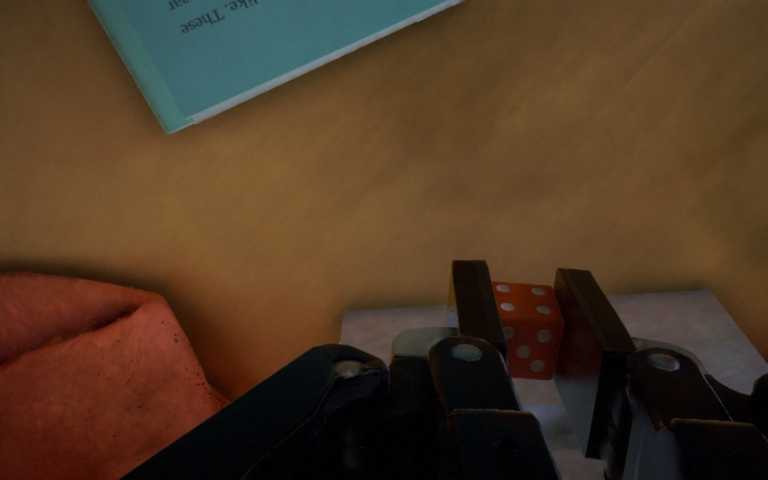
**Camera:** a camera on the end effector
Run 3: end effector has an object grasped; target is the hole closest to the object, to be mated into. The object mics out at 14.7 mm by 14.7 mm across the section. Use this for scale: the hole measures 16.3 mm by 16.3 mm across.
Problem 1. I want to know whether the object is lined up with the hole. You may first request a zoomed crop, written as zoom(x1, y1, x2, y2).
zoom(430, 230, 680, 480)
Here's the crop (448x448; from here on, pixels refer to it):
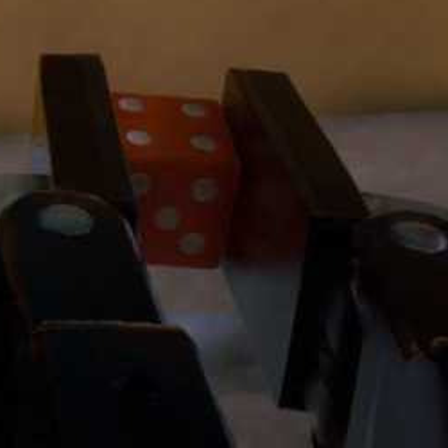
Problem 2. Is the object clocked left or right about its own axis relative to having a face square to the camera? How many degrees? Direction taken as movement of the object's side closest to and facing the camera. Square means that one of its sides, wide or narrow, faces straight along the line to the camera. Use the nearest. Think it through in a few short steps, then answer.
Across its leading end, its midline runs from [86, 226] to [209, 235]
Square to the camera, that would run from [86, 218] to [210, 244]
So it's rolled about 13° right
=> Right, 13 degrees
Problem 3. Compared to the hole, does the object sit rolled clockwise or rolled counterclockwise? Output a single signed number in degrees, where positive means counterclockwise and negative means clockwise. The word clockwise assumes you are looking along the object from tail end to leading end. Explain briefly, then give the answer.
Across its leading end, its midline runs from [86, 226] to [209, 235]
Matched to the hole, that would run from [86, 226] to [209, 235]
So it's rolled about 0°
=> 0
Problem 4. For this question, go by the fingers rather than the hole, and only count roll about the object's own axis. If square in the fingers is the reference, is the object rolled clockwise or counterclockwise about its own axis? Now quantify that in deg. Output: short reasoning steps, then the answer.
Across its leading end, its midline runs from [86, 226] to [209, 235]
Square in the fingers, that would run from [86, 226] to [209, 235]
So it's rolled about 0°
=> 0 degrees
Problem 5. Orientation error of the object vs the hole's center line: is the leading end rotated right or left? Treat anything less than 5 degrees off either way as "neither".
Left
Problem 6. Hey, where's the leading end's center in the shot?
[147, 231]
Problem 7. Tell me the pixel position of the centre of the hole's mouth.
[218, 352]
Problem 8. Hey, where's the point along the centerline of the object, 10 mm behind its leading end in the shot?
[161, 159]
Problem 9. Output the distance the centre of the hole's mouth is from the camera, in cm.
18.5 cm
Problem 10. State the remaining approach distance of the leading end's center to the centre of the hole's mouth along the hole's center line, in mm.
16.7 mm
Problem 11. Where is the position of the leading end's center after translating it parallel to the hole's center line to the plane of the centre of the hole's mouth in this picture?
[148, 347]
